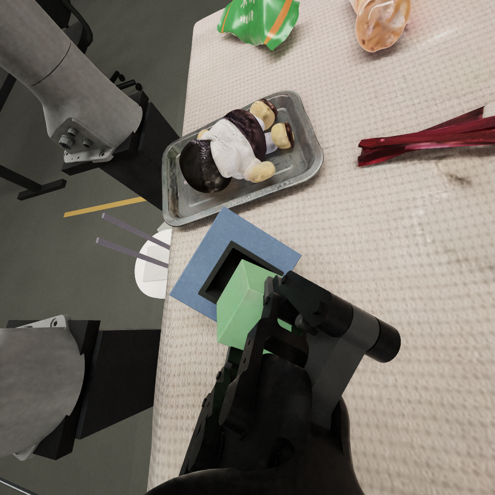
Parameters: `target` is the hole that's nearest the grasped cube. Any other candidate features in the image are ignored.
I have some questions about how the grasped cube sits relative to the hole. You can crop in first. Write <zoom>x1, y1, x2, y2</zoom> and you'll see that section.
<zoom>170, 220, 320, 370</zoom>
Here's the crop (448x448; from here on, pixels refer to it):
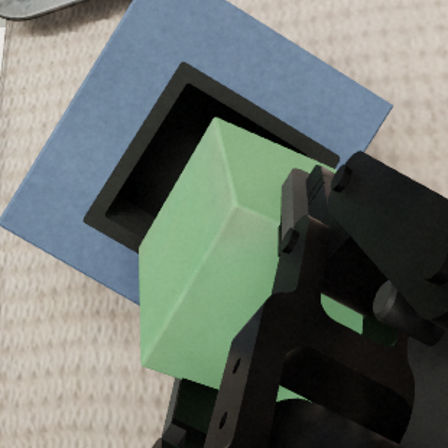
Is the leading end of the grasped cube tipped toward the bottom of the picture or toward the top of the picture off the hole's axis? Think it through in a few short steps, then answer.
Leading end at [247, 212]
30 mm back along its center line: [262, 273]
If it were straight, that would be at [256, 243]
The difference has a component of 32.1 px toward the bottom of the picture
At about 3.68 px/mm, that's 32.1 / 3.68 = 8.7 mm
Its rear end leans asin(8.7 / 30) = 17° that way, so its leading end points toward the top of the picture
Answer: up
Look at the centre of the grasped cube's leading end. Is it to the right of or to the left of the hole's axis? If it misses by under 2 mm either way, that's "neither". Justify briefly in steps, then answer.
Leading end at [247, 212], hole at [212, 189]
Gap along the axis ≈ 11.9 mm
Pushed straight in, it lands at [243, 202]
Its miss has a component of 30.9 px right
Scale that way ≈ 3.06 px/mm
Offset = 30.9 / 3.06 = 10.1 mm
Answer: right
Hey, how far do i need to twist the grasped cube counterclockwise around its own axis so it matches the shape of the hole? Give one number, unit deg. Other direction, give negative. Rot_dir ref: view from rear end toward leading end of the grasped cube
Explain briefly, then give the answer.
Across its leading end, its midline runs from [174, 183] to [314, 240]
Matched to the hole, that would run from [177, 177] to [311, 245]
So it's rolled about 5° counterclockwise
Answer: -5
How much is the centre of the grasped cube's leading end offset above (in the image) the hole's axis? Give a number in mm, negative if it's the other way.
-4.8
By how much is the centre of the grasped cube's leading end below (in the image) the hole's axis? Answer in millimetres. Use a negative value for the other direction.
4.8
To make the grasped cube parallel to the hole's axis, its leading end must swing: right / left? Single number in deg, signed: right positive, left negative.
3
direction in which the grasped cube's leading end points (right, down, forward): [-0.12, -0.36, 0.93]
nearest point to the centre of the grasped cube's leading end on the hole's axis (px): [214, 198]
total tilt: 17 degrees
